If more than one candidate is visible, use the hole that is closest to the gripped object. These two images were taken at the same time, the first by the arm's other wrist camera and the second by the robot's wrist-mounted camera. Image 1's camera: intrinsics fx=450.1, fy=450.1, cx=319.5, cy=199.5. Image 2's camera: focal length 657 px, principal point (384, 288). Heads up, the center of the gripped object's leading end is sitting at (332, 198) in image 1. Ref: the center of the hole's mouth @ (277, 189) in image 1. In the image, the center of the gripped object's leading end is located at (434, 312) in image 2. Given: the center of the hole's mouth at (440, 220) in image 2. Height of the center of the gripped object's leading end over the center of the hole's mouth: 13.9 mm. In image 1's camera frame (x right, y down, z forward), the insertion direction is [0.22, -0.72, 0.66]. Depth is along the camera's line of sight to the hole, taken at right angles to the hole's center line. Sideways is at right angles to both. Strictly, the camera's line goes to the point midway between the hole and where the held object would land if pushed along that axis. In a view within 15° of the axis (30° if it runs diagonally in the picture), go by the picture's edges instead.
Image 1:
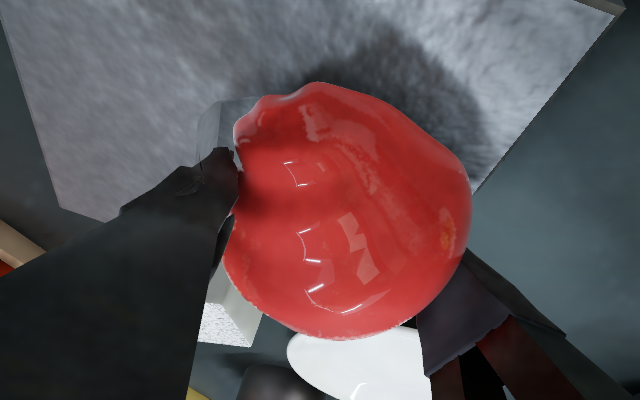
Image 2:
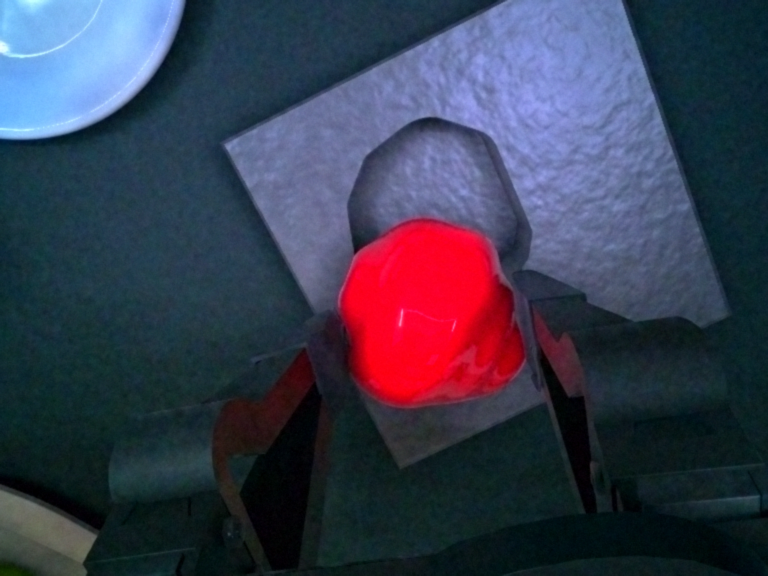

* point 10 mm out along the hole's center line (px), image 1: (266, 217)
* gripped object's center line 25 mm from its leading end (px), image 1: (336, 300)
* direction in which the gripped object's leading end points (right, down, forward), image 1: [-0.01, -0.70, 0.71]
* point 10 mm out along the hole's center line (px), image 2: (445, 227)
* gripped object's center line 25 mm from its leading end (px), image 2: (433, 363)
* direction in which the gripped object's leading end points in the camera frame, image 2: [0.07, -0.46, 0.89]
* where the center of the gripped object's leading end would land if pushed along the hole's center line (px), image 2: (427, 297)
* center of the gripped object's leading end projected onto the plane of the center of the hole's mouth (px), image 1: (344, 155)
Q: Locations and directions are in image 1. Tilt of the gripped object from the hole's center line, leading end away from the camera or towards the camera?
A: away
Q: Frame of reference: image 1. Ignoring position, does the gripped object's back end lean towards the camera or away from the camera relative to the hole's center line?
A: towards
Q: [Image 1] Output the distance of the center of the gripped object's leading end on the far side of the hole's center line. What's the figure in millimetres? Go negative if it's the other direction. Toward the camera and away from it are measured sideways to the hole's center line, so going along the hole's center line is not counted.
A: -19.2
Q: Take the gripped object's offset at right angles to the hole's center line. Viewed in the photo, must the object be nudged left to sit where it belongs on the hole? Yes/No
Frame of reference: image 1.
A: Yes
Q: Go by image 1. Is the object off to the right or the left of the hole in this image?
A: The right
